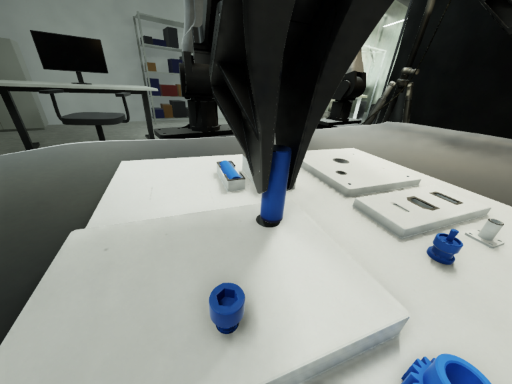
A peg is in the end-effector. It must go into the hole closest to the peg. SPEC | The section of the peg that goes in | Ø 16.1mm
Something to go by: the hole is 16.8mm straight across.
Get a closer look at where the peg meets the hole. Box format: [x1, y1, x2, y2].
[220, 140, 330, 250]
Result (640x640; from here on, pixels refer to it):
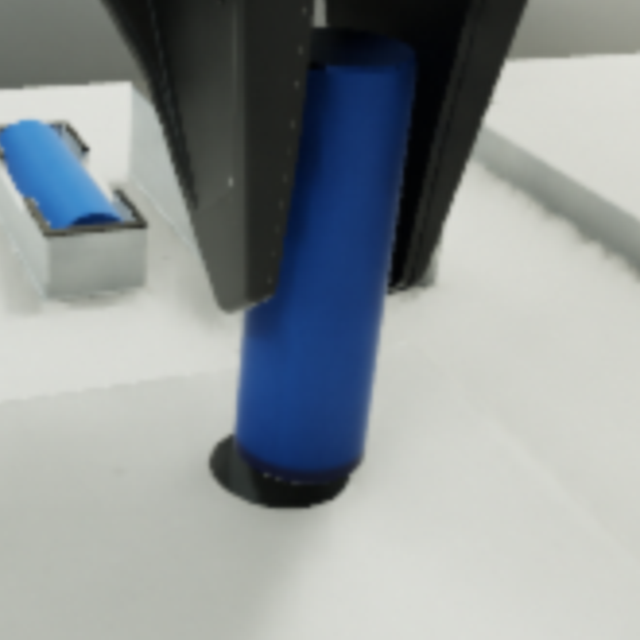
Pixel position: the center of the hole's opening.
(279, 465)
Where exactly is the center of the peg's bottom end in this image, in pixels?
(298, 447)
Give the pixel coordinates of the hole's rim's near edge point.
(274, 507)
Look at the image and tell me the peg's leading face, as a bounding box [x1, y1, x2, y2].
[233, 412, 364, 486]
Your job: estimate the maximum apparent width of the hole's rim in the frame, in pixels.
140
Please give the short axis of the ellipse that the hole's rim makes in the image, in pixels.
80
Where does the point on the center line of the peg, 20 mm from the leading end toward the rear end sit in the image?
(314, 302)
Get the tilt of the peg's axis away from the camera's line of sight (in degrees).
56.3
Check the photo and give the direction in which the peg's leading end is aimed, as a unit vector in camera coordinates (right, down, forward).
[-0.06, 0.89, 0.46]
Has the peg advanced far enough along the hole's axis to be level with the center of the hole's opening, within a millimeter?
yes
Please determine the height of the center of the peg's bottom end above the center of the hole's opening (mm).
0.3
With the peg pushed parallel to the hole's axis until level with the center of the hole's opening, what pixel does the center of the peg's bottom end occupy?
(298, 449)
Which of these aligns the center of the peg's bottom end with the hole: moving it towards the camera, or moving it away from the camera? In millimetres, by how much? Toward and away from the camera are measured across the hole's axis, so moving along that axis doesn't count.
3.7 mm towards
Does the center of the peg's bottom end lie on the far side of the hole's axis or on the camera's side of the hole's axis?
far side
